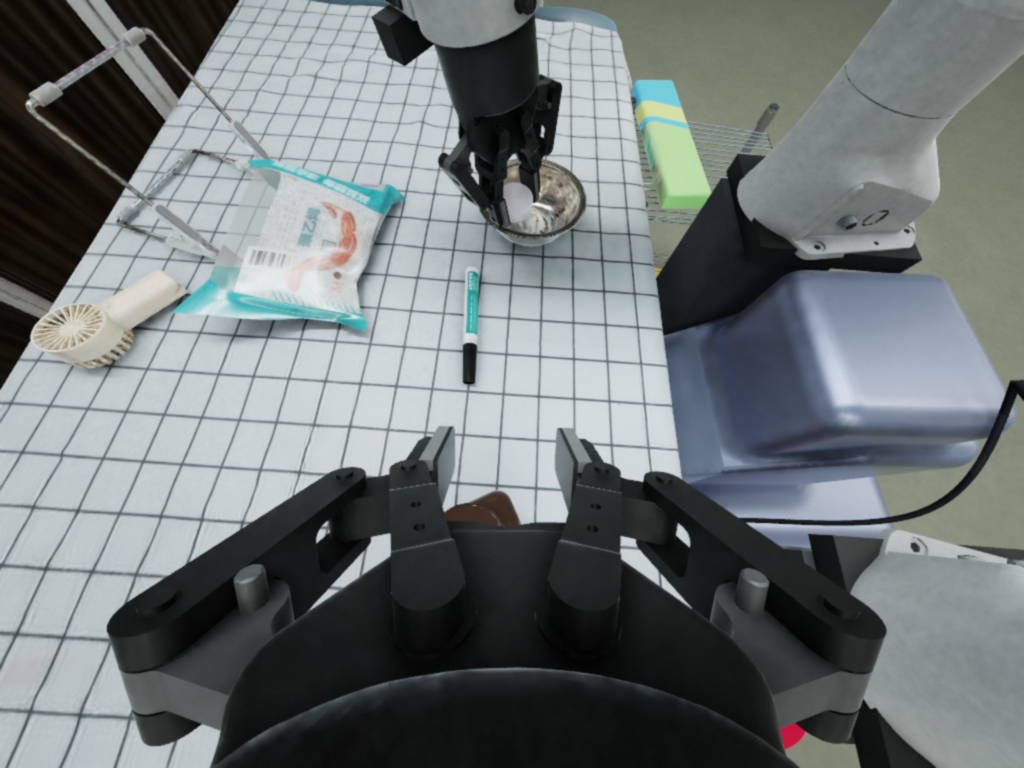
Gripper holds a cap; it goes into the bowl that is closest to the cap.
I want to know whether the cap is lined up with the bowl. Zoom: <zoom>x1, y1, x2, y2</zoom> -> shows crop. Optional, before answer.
<zoom>390, 80, 610, 300</zoom>
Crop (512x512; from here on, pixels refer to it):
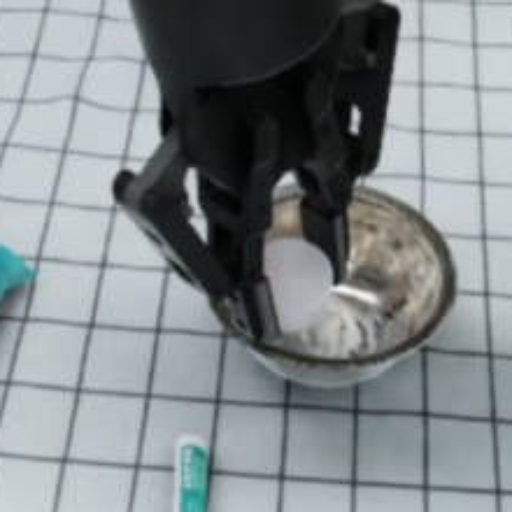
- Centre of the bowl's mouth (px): (330, 271)
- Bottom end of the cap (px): (289, 295)
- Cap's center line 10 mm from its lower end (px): (289, 281)
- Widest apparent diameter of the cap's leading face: 81 px
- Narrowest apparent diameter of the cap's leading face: 73 px
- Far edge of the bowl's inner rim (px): (335, 191)
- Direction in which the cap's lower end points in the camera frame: [-0.02, 0.16, 0.99]
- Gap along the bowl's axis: 10.0 mm
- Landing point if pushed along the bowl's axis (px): (288, 311)
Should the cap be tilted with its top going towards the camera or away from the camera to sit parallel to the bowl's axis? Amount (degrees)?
Away, 12°
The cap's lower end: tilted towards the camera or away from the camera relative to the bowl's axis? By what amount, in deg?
Away, 12°
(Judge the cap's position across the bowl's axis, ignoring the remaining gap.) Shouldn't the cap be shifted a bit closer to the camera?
No
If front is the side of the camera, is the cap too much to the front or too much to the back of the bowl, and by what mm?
Too much to the front, 30.6 mm.
